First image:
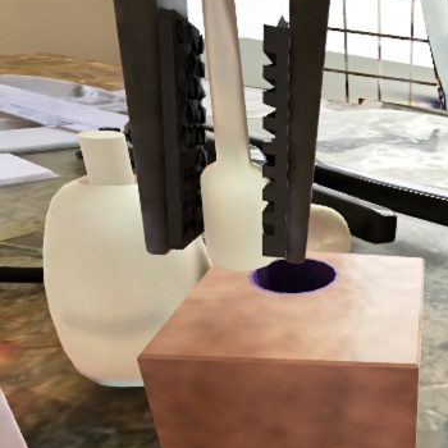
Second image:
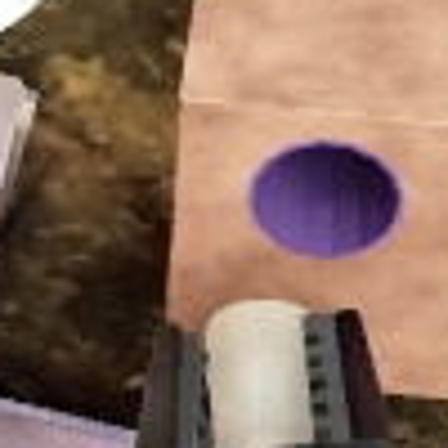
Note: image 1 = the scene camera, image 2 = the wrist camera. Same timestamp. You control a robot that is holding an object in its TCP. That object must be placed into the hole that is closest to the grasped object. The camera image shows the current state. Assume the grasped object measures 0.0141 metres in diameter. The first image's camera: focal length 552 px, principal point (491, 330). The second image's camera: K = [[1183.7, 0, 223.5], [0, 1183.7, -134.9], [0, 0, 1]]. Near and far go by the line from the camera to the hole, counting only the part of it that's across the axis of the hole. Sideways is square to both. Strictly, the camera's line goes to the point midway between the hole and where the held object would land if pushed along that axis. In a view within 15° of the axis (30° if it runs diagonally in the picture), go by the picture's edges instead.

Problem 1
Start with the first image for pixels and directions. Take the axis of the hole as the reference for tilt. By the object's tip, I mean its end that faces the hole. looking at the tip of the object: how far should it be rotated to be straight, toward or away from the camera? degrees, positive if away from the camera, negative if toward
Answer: -15°
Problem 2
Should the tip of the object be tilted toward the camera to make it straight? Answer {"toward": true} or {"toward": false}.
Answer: {"toward": true}
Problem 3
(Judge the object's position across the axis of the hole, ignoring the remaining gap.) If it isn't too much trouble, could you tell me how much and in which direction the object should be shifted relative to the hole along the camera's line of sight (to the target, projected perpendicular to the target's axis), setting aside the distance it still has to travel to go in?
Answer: 9 mm away from the camera
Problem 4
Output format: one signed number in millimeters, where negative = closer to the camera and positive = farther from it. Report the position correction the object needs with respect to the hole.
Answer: 9
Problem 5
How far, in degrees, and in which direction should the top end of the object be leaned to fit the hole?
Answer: 2° to the left
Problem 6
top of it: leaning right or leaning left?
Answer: right
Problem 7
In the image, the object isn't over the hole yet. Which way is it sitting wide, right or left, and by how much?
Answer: Left, 10 mm
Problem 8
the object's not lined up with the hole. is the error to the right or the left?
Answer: to the left
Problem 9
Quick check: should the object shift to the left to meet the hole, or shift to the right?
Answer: It should shift to the right.
